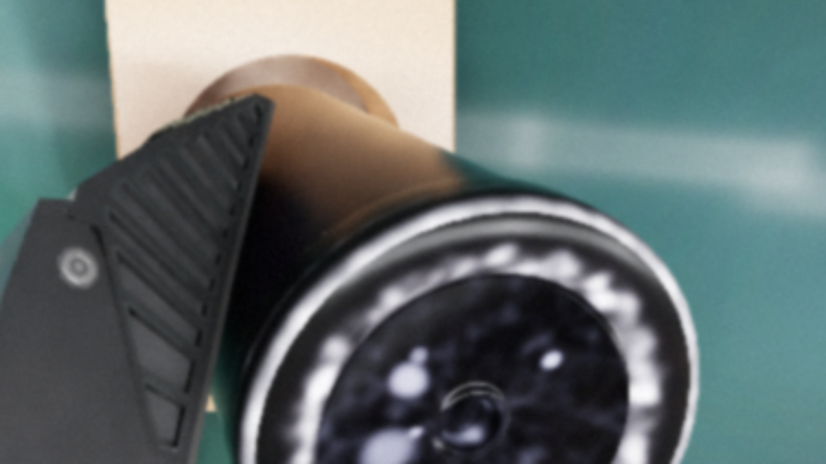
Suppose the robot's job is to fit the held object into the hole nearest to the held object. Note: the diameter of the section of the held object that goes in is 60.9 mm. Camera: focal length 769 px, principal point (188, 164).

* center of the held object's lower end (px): (270, 205)
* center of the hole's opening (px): (288, 178)
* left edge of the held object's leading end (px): (148, 210)
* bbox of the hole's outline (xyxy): [165, 54, 408, 296]
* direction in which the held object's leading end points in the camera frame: [-0.17, -0.24, 0.95]
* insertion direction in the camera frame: [-0.08, -0.17, 0.98]
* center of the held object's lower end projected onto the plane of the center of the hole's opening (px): (267, 200)
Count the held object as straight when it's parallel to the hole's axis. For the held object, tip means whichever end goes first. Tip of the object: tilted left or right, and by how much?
Left by 5°
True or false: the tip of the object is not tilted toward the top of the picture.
False
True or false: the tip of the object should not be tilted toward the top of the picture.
True
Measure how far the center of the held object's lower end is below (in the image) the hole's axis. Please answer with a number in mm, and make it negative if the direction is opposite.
5.7
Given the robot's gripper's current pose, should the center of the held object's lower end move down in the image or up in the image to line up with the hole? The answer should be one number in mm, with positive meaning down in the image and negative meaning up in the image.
-5.7
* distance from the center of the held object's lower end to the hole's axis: 7.8 mm
